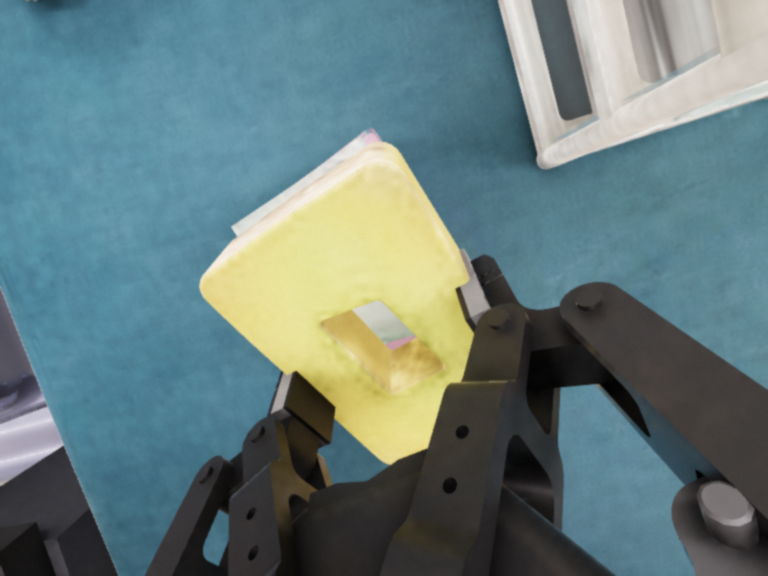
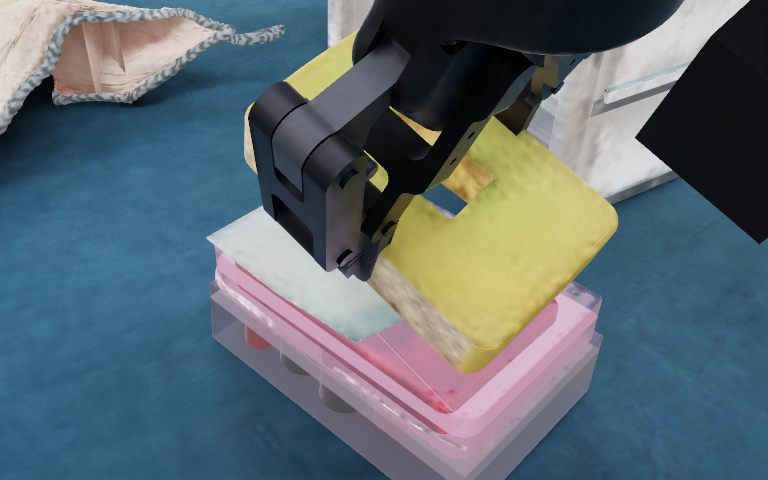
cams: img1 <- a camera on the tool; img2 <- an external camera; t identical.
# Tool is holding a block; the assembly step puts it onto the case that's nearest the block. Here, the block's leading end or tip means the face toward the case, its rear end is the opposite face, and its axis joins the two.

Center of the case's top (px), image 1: (376, 295)
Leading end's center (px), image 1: (388, 311)
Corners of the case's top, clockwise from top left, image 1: (225, 227), (371, 124), (520, 359), (379, 444)
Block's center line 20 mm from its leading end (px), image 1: (389, 346)
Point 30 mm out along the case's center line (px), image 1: (373, 308)
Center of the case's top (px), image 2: (397, 266)
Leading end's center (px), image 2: (418, 203)
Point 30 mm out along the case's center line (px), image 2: (400, 201)
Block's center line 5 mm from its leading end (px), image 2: (421, 196)
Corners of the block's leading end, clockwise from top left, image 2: (232, 154), (376, 52), (601, 251), (468, 385)
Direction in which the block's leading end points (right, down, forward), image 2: [-0.15, 0.45, 0.88]
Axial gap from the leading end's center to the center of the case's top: 29 mm
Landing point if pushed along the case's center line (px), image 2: (413, 267)
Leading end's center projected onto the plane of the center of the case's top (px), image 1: (388, 298)
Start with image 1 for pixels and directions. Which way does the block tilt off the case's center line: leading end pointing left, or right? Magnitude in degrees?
Left, 1 deg
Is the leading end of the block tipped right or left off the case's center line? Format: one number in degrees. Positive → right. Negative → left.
-1
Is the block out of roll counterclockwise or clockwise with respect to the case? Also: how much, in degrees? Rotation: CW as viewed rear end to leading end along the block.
Clockwise, 1 deg
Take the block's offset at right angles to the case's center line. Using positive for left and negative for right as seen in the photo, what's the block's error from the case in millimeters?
-6 mm
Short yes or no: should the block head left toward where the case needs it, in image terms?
Yes
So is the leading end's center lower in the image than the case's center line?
Yes
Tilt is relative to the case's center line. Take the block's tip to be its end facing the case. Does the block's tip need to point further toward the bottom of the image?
Yes
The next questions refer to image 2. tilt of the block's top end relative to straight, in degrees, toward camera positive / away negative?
+22°
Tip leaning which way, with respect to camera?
Away from the camera.
